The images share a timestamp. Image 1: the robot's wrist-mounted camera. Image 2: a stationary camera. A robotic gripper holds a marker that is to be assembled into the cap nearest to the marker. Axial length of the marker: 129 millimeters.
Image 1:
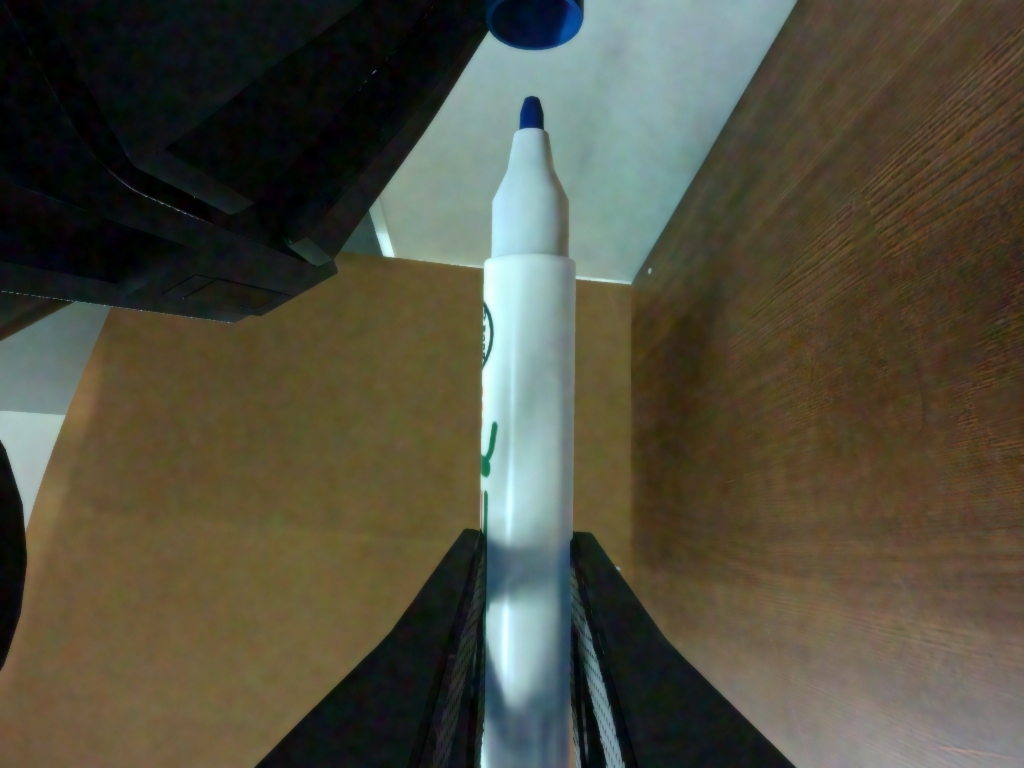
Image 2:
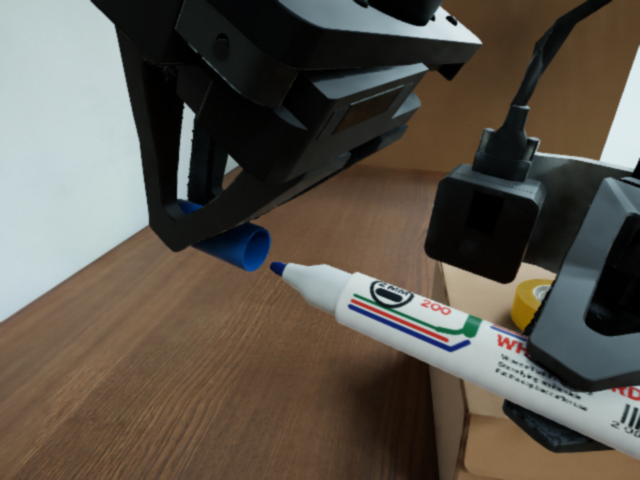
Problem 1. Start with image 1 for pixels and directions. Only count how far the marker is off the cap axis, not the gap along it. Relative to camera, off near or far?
Far
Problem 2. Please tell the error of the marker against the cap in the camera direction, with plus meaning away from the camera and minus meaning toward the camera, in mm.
+5 mm
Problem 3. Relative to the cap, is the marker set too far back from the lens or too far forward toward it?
Too far back from the lens, 5 mm.
